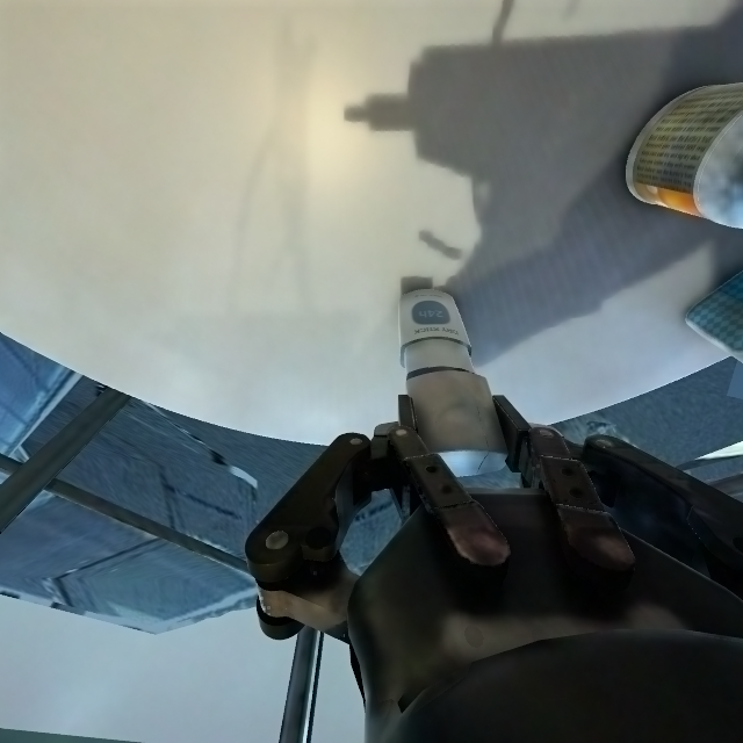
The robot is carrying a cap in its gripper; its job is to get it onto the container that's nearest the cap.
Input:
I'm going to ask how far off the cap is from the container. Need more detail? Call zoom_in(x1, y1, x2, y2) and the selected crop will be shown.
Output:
zoom_in(360, 330, 540, 510)
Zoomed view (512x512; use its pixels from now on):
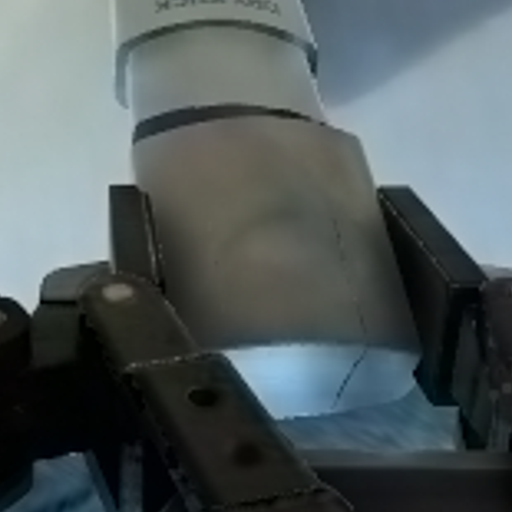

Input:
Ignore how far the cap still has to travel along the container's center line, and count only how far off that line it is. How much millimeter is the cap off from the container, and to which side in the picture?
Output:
1.8 mm to the right

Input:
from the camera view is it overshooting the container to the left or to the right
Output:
to the right

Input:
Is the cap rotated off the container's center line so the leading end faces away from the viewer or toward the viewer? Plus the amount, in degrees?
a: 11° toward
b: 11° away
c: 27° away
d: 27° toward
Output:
a

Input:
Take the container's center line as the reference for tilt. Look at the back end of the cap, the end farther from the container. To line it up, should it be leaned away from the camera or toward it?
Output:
Toward it

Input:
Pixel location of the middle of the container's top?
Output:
(229, 153)

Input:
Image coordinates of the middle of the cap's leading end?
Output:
(240, 165)

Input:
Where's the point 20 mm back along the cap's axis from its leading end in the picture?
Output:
(256, 251)

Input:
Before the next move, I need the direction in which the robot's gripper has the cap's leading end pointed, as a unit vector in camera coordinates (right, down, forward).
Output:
[0.01, -0.75, 0.66]

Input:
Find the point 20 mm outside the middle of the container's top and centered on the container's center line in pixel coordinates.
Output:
(242, 224)

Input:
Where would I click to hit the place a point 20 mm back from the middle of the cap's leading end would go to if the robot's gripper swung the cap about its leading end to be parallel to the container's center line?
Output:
(255, 238)
